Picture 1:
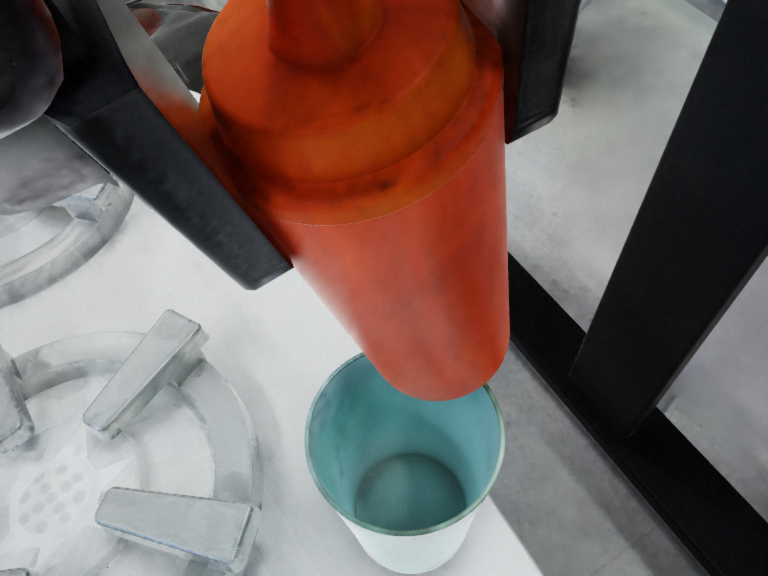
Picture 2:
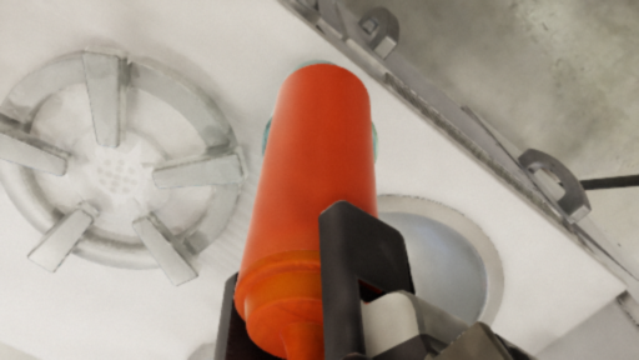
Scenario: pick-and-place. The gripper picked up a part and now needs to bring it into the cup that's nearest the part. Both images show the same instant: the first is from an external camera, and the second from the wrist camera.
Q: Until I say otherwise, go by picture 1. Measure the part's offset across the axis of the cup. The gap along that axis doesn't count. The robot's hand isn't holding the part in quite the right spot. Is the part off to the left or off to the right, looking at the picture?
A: It's off to the right.
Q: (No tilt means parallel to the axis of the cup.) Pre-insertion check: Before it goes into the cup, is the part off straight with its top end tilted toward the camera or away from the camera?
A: Its top end is tilted 12° toward the camera.
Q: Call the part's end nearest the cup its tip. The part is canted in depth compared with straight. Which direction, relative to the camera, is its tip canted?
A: Away from the camera
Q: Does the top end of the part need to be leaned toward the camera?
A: No
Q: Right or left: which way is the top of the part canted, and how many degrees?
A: Left, 8 degrees
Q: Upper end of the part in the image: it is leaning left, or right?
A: left
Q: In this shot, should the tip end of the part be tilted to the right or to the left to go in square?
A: It should be tilted to the left.
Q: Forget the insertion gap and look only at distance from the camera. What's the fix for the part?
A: Move it toward the camera.
